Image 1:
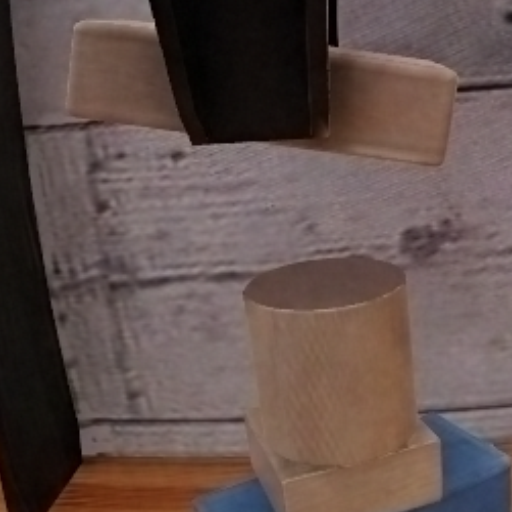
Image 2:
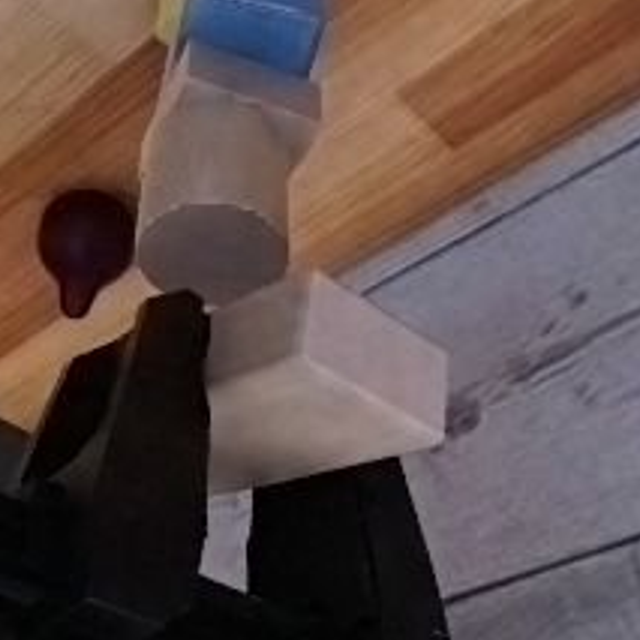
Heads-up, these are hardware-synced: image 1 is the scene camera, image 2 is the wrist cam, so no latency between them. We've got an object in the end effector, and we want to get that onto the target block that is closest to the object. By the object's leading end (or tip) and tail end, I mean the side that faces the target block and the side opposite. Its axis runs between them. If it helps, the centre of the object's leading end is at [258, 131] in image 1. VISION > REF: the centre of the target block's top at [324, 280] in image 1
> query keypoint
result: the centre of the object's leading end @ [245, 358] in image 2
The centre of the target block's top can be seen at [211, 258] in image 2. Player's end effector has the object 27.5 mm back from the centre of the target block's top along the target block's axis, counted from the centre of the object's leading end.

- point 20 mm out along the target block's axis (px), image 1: [312, 170]
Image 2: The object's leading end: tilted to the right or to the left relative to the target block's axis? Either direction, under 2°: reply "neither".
right
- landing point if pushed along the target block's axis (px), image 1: [276, 282]
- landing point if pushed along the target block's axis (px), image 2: [247, 237]
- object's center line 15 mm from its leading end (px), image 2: [229, 445]
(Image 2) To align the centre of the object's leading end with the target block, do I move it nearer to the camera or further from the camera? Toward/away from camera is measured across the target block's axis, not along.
further
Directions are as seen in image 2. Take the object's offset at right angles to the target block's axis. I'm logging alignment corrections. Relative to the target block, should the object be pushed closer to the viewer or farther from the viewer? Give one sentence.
It should be pushed farther from the viewer.
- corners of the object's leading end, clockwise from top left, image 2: [73, 367], [313, 258], [453, 347], [197, 428]
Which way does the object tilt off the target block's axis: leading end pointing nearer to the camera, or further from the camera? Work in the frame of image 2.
nearer
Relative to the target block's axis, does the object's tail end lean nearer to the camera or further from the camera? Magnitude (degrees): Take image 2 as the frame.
further, 11°
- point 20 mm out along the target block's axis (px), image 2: [207, 342]
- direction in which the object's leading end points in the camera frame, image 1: [-0.14, 0.98, 0.15]
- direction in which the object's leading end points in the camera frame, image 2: [0.18, -0.81, 0.56]
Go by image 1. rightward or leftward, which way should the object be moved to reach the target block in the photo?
rightward
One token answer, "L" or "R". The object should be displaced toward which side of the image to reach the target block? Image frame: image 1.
R
